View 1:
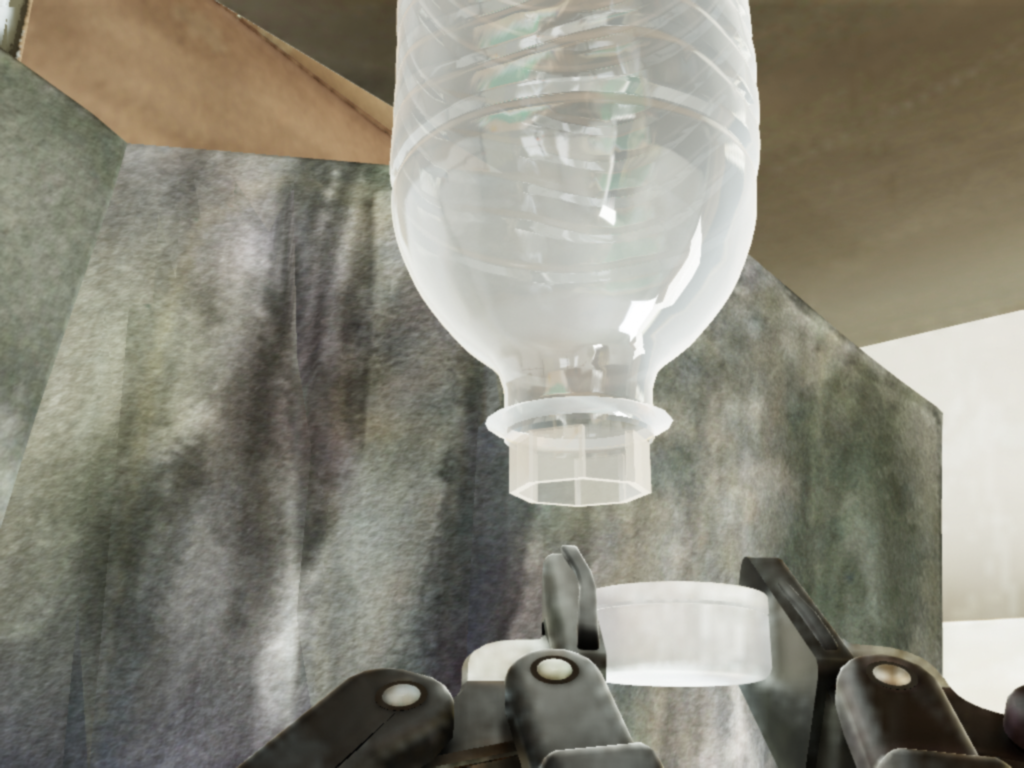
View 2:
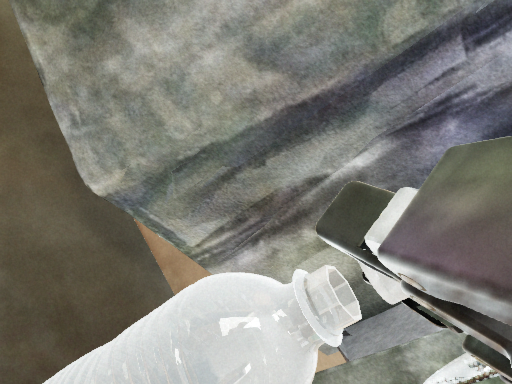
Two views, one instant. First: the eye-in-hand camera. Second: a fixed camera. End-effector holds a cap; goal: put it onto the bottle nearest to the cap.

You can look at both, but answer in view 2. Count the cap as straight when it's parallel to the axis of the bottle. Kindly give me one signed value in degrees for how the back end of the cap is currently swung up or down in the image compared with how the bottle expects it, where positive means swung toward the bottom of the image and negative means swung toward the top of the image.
+3.2°

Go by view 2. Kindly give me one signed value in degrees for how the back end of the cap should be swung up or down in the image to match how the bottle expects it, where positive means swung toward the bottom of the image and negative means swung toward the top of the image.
-3.2°

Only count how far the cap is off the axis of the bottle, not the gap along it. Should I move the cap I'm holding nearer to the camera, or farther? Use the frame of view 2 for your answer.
I should move it farther.

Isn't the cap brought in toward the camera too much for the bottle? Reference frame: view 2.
Yes

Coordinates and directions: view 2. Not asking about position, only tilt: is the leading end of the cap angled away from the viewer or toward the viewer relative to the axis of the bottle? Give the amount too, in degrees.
Away, 0.9 degrees
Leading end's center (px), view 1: (672, 597)
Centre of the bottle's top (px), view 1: (580, 493)
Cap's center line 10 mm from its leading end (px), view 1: (675, 664)
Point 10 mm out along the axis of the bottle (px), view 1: (581, 554)
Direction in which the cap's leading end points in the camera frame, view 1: [0.02, -0.93, 0.37]
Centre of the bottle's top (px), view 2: (343, 291)
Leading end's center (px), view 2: (370, 262)
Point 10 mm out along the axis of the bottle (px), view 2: (366, 278)
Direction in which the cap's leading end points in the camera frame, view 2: [-0.78, 0.51, 0.38]
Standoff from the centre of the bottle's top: 17 mm
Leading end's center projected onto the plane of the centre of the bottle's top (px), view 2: (327, 287)
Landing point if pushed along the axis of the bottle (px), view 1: (667, 487)
